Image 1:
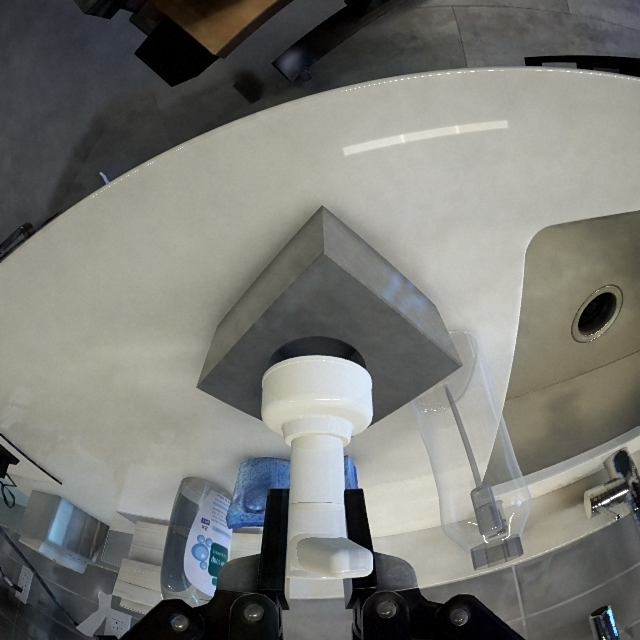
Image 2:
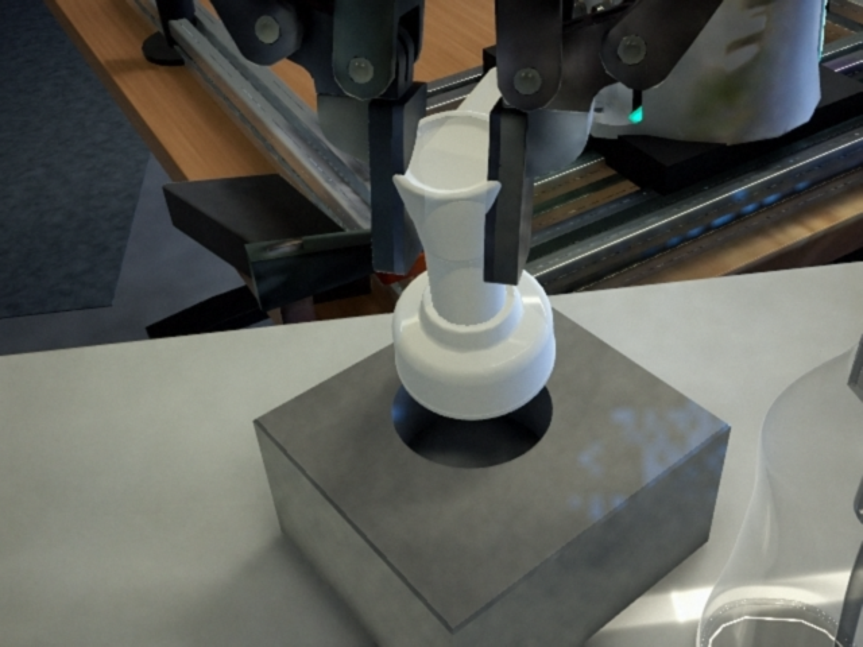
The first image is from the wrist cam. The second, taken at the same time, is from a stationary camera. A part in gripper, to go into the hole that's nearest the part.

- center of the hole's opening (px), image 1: (316, 373)
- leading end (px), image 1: (316, 385)
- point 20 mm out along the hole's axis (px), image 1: (316, 411)
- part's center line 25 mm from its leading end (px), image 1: (316, 447)
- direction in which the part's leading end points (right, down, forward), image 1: [0.00, -0.77, 0.64]
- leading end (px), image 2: (475, 352)
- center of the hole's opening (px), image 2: (471, 407)
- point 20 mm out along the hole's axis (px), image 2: (469, 351)
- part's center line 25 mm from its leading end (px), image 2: (467, 291)
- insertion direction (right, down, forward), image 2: [0.06, 0.76, 0.64]
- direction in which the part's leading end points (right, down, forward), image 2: [0.11, 0.61, 0.79]
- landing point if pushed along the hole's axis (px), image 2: (476, 387)
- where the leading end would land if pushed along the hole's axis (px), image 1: (316, 361)

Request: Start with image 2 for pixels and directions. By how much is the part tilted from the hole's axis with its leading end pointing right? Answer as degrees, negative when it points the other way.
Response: 3

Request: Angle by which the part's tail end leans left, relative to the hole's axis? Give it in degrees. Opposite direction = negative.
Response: 3

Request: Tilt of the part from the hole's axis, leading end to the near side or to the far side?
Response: far side

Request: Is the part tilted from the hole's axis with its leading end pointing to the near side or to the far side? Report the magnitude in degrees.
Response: far side, 12°

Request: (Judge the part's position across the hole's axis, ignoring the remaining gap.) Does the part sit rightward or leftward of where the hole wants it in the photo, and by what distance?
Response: Rightward, 1.5 mm

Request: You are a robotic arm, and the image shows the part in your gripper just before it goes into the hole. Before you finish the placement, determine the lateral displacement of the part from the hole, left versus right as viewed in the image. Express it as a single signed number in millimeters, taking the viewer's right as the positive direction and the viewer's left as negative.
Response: +1.5 mm

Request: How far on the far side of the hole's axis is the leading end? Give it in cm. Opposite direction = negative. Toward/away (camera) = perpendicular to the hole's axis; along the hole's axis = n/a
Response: 0.74
